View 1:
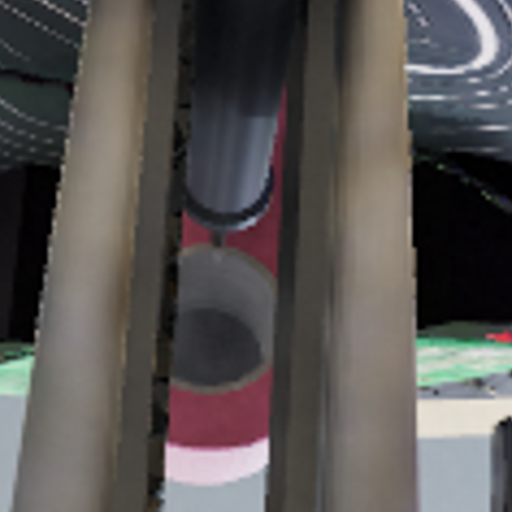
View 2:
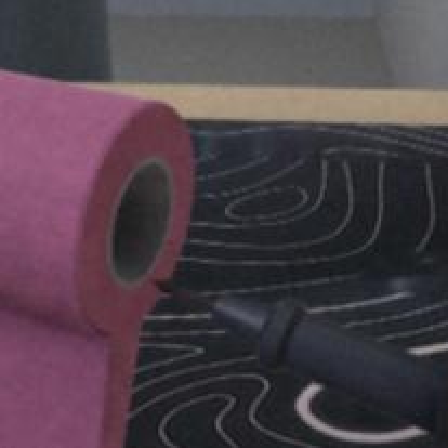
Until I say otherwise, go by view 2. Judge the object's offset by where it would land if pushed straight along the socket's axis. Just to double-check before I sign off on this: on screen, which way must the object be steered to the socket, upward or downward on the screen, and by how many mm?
Upward, 7 mm
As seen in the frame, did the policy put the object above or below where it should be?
Below
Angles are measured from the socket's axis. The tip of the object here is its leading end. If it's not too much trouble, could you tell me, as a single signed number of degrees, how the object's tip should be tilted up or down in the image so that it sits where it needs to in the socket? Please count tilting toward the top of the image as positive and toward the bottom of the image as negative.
-6°
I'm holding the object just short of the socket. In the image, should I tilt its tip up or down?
Down
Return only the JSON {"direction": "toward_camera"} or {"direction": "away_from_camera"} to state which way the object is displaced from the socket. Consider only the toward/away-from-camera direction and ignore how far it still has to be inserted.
{"direction": "away_from_camera"}
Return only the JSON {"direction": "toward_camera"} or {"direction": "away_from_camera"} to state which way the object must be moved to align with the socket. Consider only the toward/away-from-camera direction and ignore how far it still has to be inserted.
{"direction": "toward_camera"}
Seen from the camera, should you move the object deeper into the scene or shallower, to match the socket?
Shallower
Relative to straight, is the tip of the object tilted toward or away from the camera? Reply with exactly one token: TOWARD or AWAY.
TOWARD
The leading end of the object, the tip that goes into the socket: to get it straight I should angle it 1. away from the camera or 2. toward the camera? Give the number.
1
